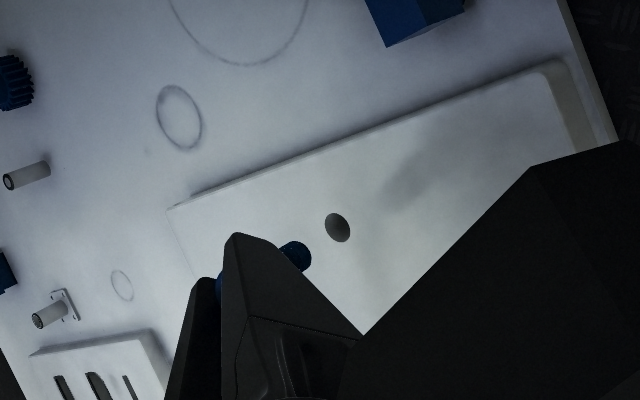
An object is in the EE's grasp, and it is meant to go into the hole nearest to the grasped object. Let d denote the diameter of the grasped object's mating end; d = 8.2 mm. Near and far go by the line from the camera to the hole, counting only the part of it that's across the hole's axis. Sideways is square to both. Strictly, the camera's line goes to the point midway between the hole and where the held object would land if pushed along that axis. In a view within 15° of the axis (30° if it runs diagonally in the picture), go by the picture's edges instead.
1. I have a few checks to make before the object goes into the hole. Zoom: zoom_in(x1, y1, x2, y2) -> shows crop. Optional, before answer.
zoom_in(250, 150, 420, 320)
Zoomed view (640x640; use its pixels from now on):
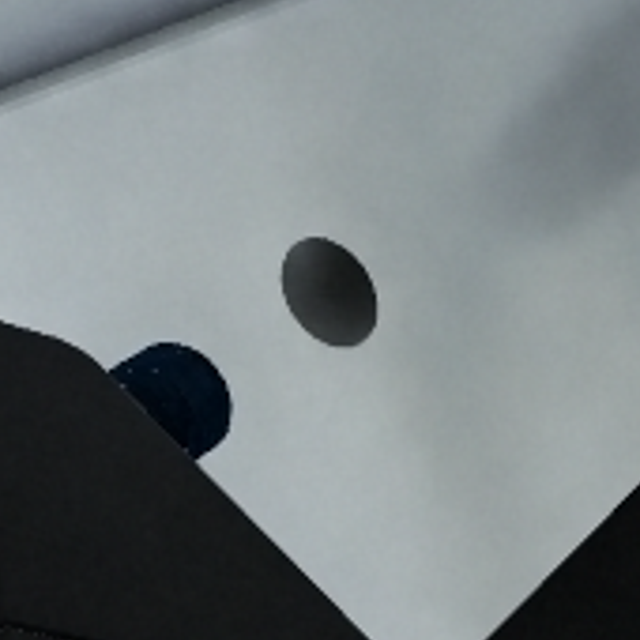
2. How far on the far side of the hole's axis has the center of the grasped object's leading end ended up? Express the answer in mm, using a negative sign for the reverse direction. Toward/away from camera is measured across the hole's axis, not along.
-9.8
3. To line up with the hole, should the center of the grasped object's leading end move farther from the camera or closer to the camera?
farther
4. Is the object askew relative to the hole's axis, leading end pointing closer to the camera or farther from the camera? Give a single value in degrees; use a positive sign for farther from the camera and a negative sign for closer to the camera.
14.3
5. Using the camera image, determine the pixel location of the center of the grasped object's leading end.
(178, 399)
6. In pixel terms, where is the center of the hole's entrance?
(327, 293)
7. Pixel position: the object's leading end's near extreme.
(221, 370)
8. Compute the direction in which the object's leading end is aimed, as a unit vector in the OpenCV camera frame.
[0.44, -0.23, 0.87]
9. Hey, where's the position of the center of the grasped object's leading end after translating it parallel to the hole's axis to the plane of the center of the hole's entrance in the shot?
(409, 247)
